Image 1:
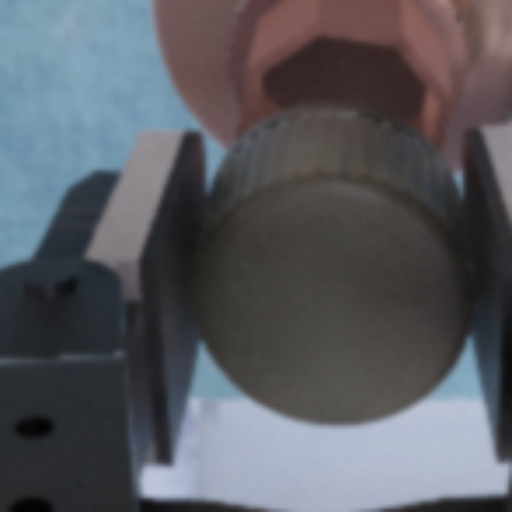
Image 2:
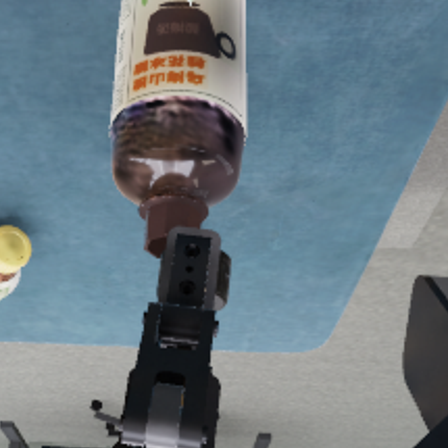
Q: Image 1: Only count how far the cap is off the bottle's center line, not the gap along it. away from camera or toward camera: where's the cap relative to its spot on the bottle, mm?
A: away from camera, 10.8 mm
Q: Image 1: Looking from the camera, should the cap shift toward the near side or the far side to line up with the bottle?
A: Near side
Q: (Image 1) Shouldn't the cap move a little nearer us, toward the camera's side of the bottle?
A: Yes
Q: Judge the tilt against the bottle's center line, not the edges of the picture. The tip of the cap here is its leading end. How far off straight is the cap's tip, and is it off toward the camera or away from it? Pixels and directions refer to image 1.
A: 4°, away from the camera
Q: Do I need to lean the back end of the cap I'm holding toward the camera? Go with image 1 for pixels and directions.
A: No.
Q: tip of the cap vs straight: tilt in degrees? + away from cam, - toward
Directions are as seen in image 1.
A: +4°
